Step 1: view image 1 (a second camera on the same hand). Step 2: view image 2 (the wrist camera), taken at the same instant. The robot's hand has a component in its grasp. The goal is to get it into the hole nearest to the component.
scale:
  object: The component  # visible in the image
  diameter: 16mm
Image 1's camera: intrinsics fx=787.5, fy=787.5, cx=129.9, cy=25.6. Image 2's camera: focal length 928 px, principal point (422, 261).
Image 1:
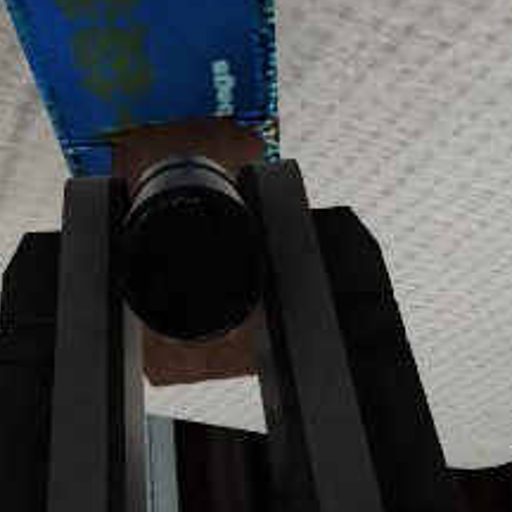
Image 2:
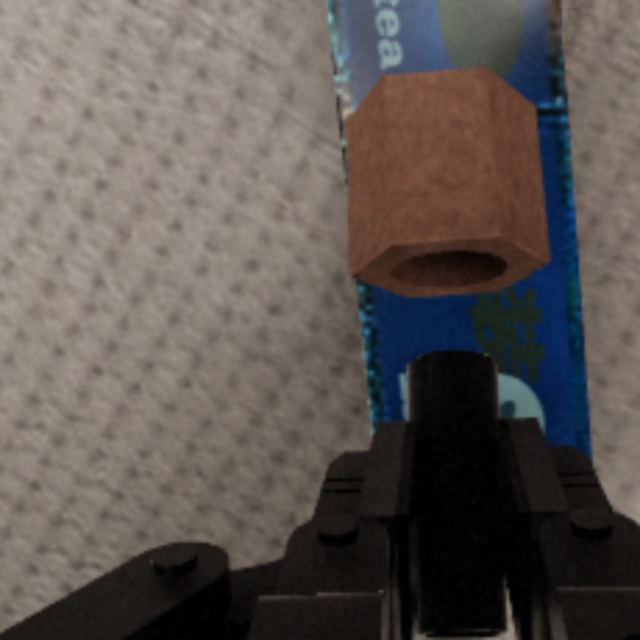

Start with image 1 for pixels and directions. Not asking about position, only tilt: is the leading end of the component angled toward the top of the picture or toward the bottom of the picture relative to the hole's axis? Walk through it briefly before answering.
Leading end at (187, 208)
30 mm back along its center line: (189, 239)
If it were straight, that would be at (179, 197)
The difference has a component of 42.5 px toward the bottom of the picture
At about 9.42 px/mm, that's 42.5 / 9.42 = 4.5 mm
Its rear end leans asin(4.5 / 30) = 9° that way, so its leading end points toward the top of the picture
Answer: Up
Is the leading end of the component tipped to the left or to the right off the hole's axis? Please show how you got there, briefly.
Leading end at (187, 208)
30 mm back along its center line: (189, 239)
If it were straight, that would be at (179, 197)
The difference has a component of 9.1 px to the right
At about 9.17 px/mm, that's 9.1 / 9.17 = 1.0 mm
Its rear end leans asin(1.0 / 30) = 2° that way, so its leading end points to the left
Answer: Left
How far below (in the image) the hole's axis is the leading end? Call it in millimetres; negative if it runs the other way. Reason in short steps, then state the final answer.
Leading end at (187, 208), hole at (193, 282)
Gap along the axis ≈ 14.2 mm
Pushed straight in, it lands at (189, 212)
Its miss has a component of 69.9 px toward the top of the picture
Scale that way ≈ 6.42 px/mm
Offset = 69.9 / 6.42 = 10.9 mm
Answer: -10.9
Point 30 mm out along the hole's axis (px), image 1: (188, 293)
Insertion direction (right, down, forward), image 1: [0.10, 0.26, 0.96]
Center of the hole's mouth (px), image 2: (449, 270)
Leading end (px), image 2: (451, 366)
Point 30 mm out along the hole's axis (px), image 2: (460, 448)
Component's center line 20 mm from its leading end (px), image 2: (456, 479)
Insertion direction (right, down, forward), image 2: [-0.05, -0.94, 0.33]
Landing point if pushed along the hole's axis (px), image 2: (447, 289)
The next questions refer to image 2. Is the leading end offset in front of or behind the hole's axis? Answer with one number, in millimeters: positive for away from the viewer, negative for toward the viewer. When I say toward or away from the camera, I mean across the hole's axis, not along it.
10.9
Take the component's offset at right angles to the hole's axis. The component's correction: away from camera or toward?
Toward the camera.
